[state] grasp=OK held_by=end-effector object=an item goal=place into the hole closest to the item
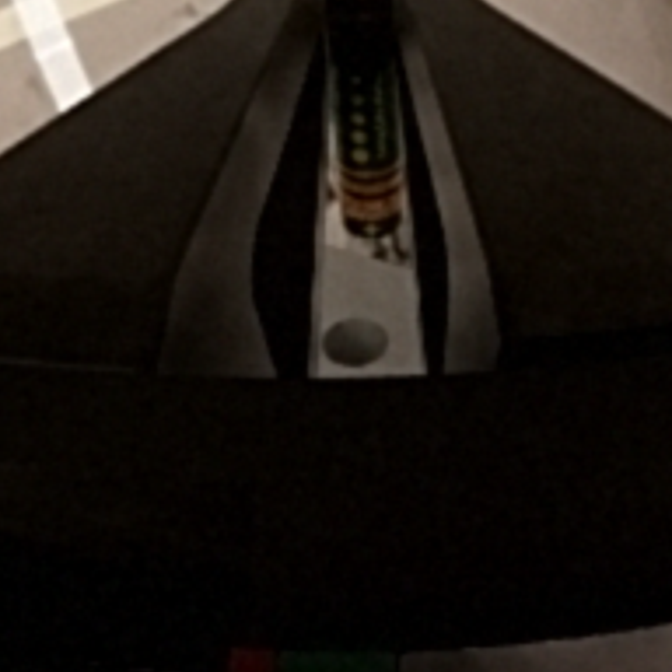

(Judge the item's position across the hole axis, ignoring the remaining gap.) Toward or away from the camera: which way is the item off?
Away from the camera
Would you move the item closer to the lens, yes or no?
Yes
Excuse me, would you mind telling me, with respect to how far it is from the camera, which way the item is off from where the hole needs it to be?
Too far from the camera
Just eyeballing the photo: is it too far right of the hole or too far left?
It's too far right.
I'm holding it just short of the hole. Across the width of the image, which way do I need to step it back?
To the left.
